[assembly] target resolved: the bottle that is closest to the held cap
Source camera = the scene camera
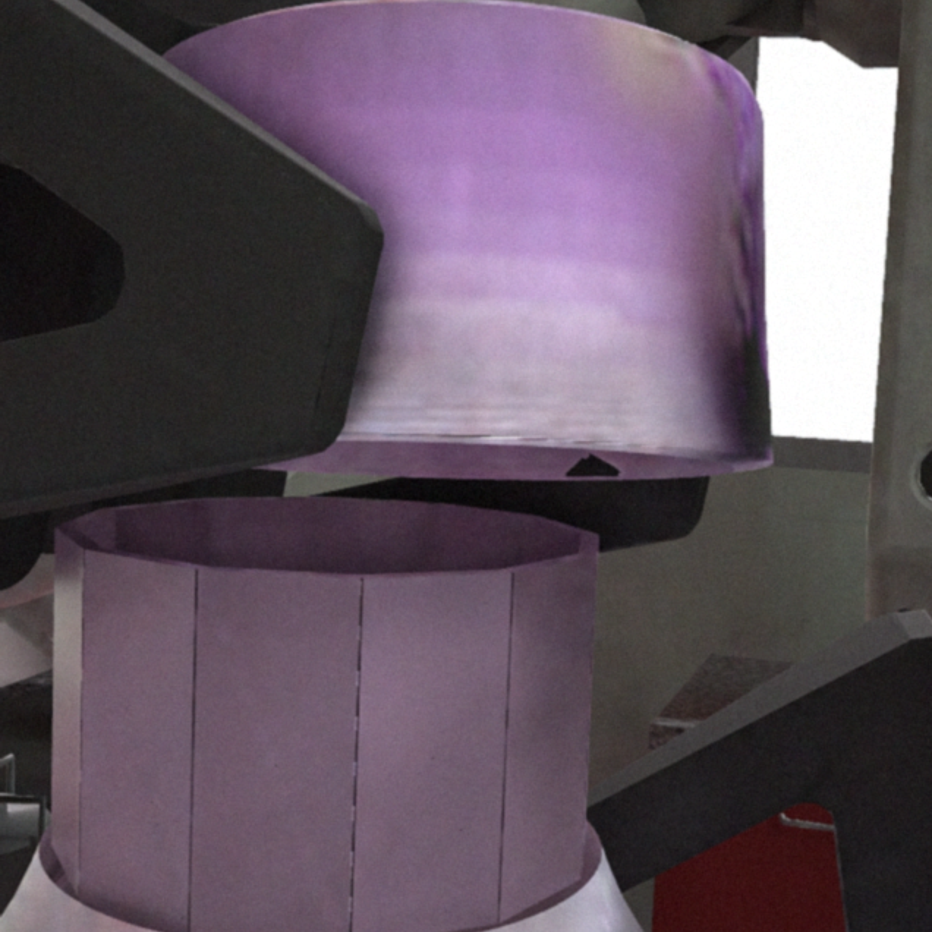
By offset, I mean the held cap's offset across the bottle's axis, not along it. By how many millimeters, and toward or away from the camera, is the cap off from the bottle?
6 mm toward the camera.
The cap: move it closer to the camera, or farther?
Farther
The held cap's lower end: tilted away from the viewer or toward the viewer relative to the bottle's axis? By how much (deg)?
Toward, 9 degrees
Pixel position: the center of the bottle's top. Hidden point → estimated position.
[333, 529]
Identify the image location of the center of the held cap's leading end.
[441, 463]
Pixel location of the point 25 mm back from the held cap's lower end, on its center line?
[451, 135]
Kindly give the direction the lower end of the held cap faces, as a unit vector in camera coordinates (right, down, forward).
[-0.03, 1.00, -0.06]
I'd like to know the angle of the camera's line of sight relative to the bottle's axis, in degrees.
82 degrees
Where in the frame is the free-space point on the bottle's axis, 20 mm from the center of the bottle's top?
[342, 273]
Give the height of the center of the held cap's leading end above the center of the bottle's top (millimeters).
6 mm
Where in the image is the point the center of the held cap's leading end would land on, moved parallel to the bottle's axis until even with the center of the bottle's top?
[438, 544]
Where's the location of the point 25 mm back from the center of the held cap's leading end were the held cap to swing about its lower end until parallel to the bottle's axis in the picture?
[455, 125]
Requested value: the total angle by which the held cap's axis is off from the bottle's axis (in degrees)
9 degrees
